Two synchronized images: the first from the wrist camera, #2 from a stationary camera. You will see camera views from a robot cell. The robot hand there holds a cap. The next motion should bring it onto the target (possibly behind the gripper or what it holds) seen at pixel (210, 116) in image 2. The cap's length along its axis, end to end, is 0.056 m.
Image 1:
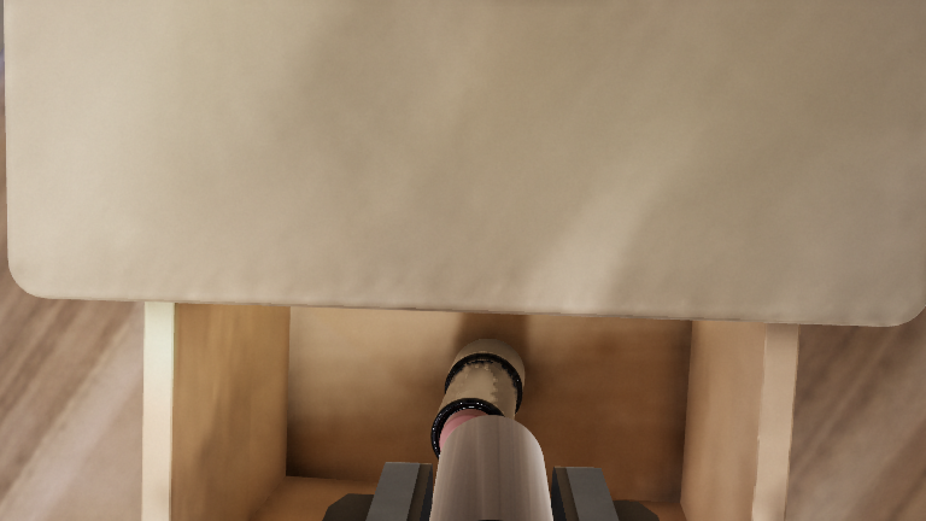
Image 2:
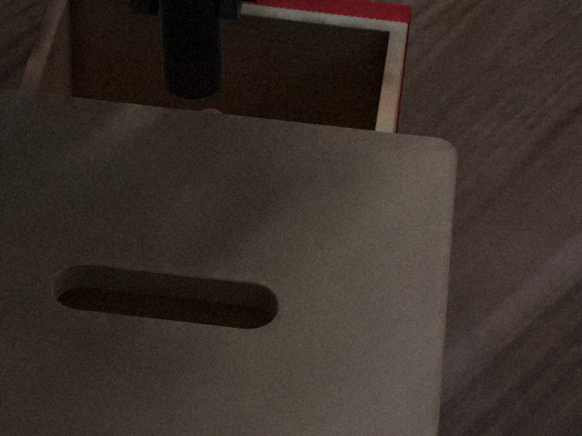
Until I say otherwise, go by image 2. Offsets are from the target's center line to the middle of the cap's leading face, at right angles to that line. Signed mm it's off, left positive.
5.4 mm

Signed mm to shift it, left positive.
-5.4 mm

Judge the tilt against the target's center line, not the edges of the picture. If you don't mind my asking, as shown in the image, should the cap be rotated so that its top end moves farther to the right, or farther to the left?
Its top end should move 3° farther to the right.
